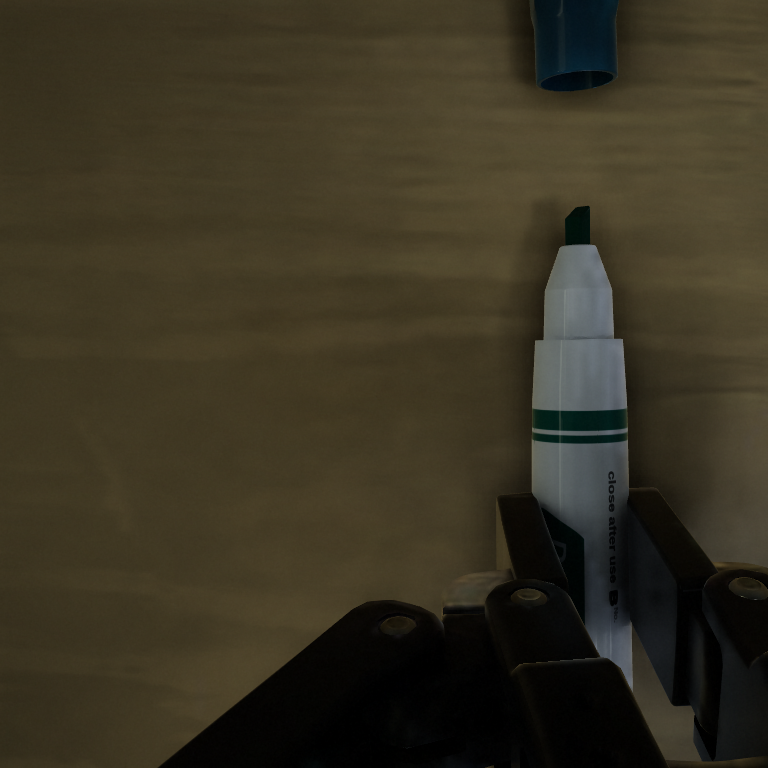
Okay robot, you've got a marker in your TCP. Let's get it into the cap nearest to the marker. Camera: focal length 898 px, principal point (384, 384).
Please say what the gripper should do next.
It's lined up and straight, so guide it straight in.
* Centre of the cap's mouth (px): (576, 81)
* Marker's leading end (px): (579, 205)
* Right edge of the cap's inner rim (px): (613, 77)
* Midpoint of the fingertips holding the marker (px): (574, 539)
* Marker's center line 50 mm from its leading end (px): (581, 478)
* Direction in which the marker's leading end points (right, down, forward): [-0.02, -1.00, -0.04]
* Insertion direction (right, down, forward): [-0.05, -1.00, -0.06]
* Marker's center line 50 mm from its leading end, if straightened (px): (589, 476)
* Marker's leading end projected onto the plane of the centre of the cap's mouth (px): (574, 79)
